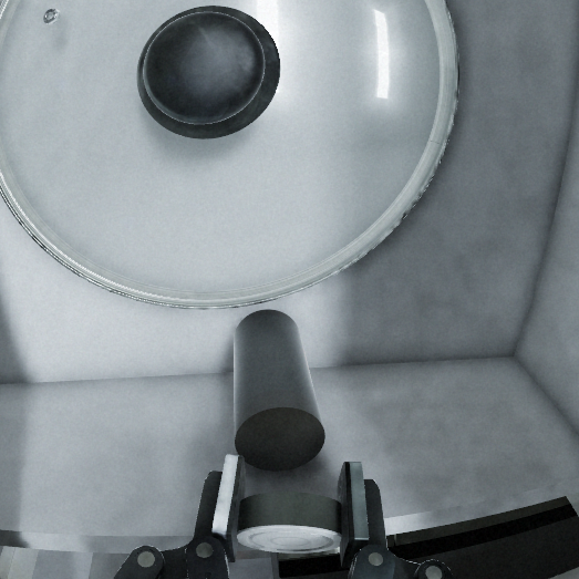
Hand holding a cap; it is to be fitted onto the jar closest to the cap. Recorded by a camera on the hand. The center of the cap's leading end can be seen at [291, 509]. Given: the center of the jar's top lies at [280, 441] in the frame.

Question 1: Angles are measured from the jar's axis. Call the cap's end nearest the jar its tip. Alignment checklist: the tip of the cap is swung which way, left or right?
right
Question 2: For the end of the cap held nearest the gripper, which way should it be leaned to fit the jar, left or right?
right
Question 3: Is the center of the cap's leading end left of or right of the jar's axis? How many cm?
0.0 cm
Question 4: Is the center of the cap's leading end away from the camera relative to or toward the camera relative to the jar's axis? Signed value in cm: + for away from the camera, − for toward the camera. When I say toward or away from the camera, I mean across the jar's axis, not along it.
0.0
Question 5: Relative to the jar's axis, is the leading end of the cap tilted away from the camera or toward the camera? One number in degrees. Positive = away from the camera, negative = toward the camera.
-17
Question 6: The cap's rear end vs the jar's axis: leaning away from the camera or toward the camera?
Away
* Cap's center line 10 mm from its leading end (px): [290, 534]
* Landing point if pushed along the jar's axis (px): [281, 441]
